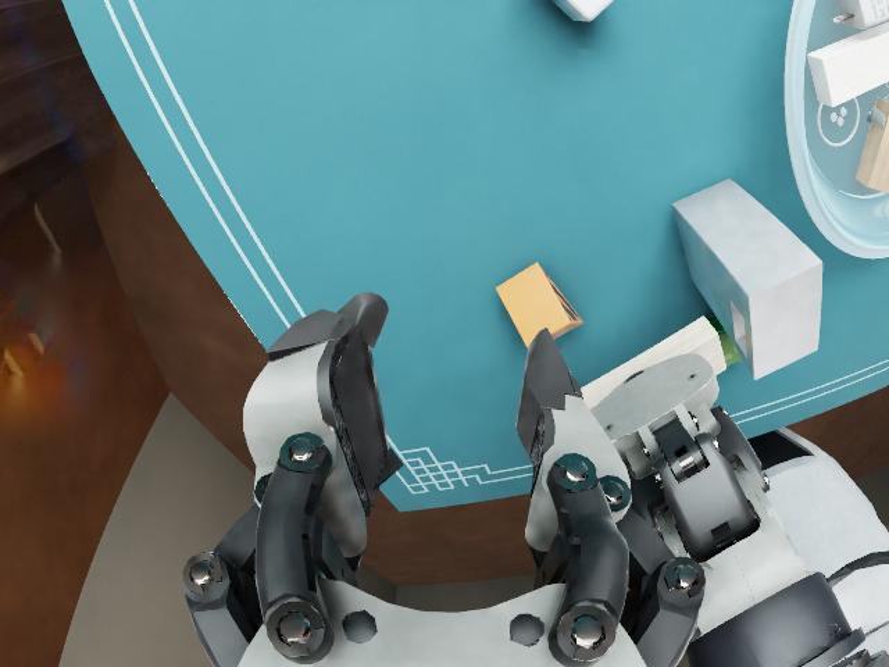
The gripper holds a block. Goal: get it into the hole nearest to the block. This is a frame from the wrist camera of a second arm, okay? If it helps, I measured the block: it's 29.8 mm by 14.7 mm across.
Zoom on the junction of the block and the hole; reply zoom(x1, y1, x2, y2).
zoom(640, 260, 780, 400)
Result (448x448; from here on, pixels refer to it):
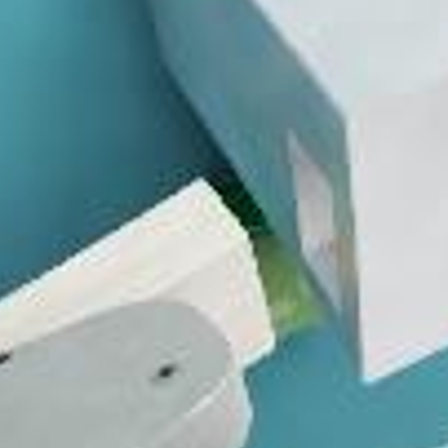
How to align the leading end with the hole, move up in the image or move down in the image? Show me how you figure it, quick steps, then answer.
Leading end at x=242, y=264, hole at x=315, y=222
Gap along the axis ≈ 14.6 mm
Pushed straight in, it lands at x=320, y=228
Its miss has a component of 7.2 px down in the image
Scale that way ≈ 6.29 px/mm
Offset = 7.2 / 6.29 = 1.1 mm
=> Up
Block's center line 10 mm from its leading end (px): x=190, y=296
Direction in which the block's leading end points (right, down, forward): [0.81, -0.50, -0.32]
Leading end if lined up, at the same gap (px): x=238, y=258
